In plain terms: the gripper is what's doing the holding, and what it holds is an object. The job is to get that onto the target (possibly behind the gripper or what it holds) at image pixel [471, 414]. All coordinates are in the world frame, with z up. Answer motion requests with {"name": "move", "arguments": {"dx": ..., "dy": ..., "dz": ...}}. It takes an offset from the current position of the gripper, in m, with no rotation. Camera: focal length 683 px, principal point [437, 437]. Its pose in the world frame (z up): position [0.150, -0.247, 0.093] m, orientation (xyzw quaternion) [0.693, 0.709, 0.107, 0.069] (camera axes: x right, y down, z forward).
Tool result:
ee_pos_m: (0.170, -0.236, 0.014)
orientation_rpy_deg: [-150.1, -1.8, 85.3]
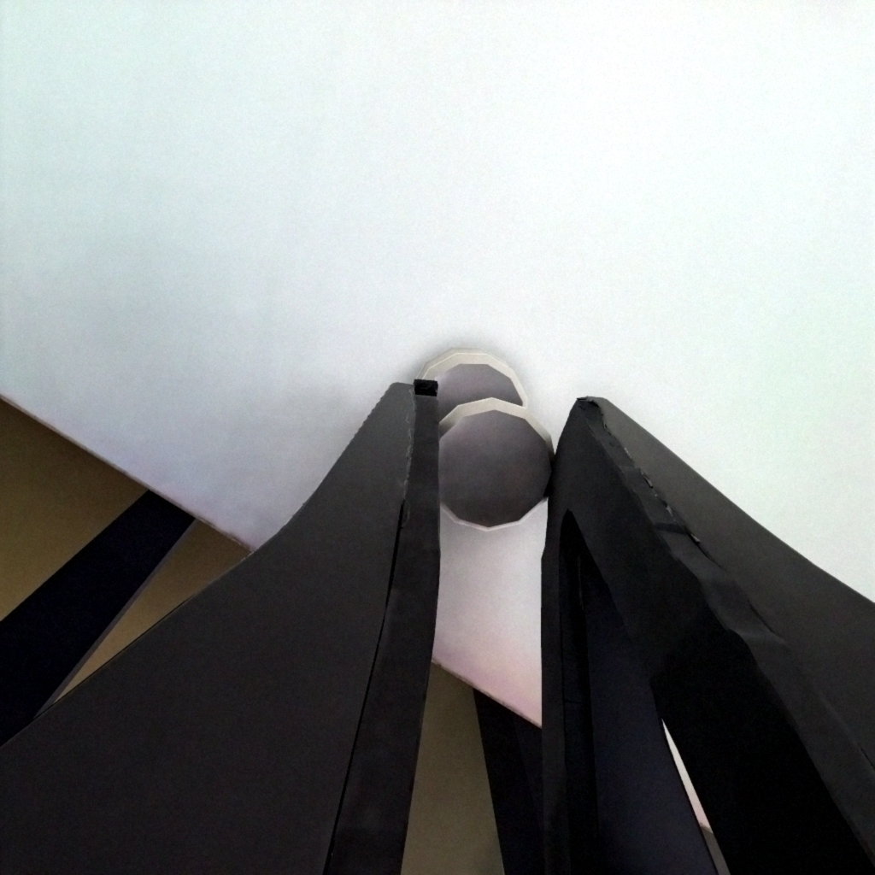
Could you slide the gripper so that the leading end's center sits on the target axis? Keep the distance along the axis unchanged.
{"name": "move", "arguments": {"dx": -0.004, "dy": -0.001, "dz": 0.000}}

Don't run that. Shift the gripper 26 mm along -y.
{"name": "move", "arguments": {"dx": 0.000, "dy": -0.026, "dz": 0.000}}

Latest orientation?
[-150.1, -1.8, 85.3]
